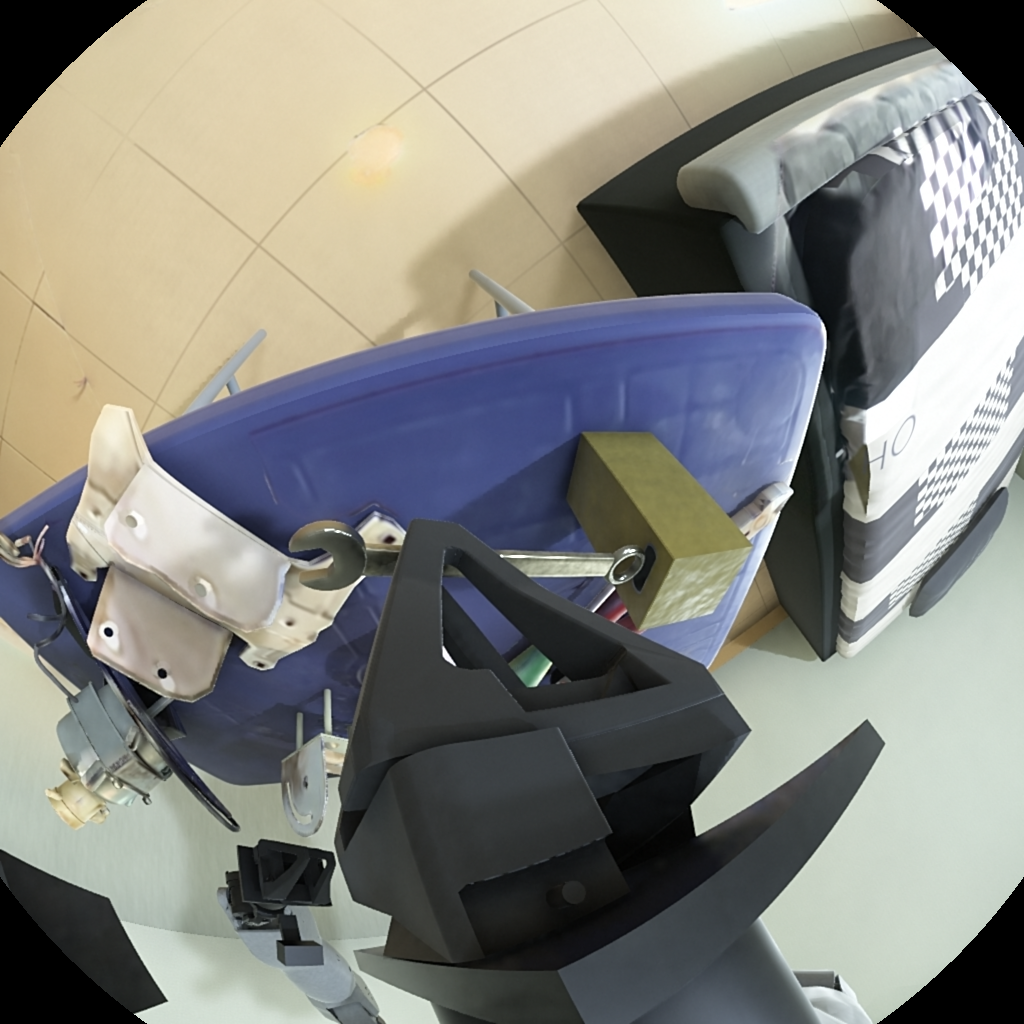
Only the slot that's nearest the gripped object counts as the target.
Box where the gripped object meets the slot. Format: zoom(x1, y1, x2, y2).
zoom(460, 440, 700, 680)
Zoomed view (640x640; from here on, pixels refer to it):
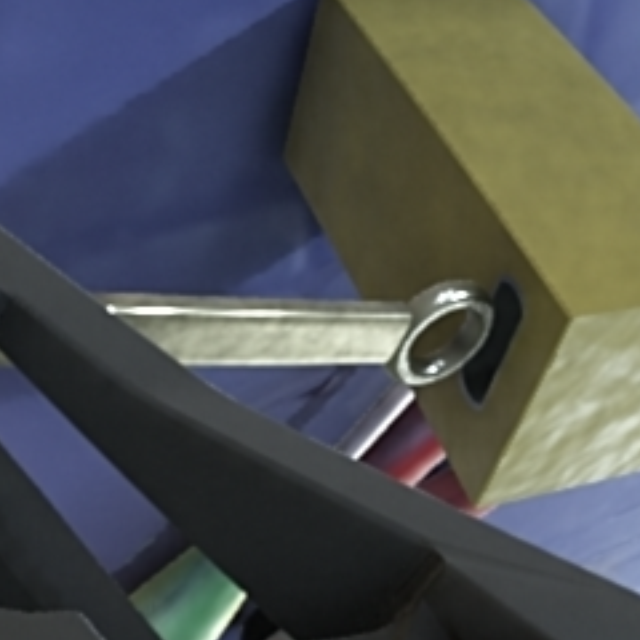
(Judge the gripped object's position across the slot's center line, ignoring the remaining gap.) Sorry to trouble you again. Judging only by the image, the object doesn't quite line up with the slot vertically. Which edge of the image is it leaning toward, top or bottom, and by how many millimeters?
Top, 1.6 mm
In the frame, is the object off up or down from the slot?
up
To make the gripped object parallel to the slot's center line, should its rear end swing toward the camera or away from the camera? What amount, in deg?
away, 15°
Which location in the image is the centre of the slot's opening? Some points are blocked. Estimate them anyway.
(490, 343)
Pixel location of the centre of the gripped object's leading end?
(482, 332)
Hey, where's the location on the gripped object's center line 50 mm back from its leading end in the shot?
(190, 332)
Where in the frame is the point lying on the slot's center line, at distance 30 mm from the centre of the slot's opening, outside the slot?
(303, 369)
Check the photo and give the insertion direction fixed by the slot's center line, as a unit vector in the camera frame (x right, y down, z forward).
[0.96, -0.07, 0.27]
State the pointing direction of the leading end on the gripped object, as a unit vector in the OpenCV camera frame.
[0.87, 0.07, 0.48]
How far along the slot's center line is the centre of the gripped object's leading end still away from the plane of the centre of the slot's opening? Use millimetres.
1.1 mm
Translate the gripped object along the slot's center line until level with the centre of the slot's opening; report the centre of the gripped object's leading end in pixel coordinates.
(489, 331)
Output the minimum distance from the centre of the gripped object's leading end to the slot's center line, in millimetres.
1.6 mm
